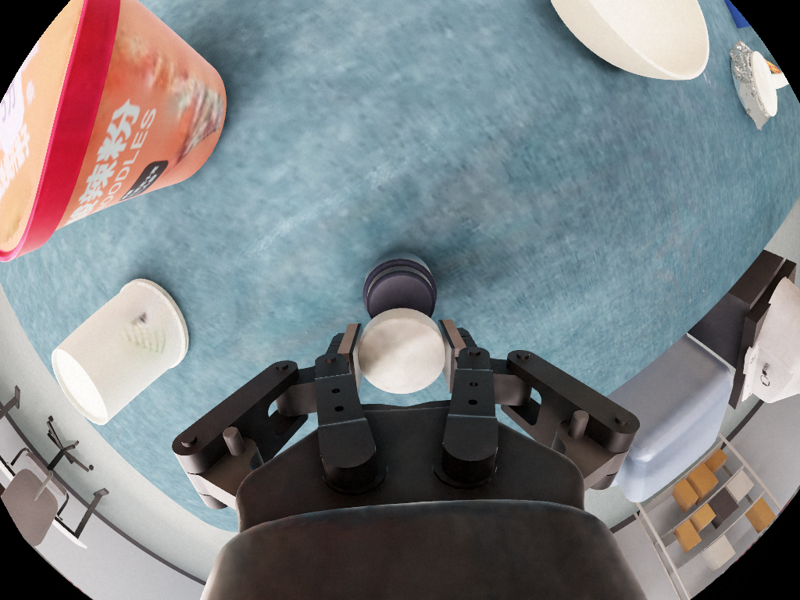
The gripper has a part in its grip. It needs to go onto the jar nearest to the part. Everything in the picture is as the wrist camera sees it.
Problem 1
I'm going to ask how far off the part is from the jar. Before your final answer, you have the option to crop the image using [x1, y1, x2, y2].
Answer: [250, 180, 470, 400]
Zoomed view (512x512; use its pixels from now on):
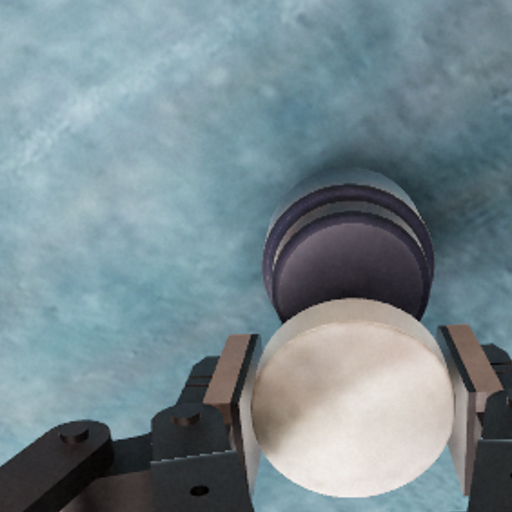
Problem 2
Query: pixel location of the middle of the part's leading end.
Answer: (351, 386)
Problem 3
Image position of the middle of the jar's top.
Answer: (351, 291)
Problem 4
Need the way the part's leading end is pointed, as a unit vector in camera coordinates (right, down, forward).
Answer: [-0.03, -0.34, 0.94]
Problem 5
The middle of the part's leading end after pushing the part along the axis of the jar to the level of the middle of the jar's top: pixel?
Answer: (349, 360)
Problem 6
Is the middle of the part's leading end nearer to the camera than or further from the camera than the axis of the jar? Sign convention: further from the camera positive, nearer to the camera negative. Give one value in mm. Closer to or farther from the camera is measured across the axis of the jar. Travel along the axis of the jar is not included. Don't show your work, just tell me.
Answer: 16.6
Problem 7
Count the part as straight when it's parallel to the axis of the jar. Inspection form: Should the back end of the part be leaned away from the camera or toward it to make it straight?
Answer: The back end should be leaned 3° away from the camera.
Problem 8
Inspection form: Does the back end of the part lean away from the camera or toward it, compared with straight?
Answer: The back end leans 3° toward the camera.
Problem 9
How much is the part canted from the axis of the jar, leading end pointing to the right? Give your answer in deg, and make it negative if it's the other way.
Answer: 1
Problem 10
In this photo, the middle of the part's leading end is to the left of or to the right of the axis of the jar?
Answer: Left
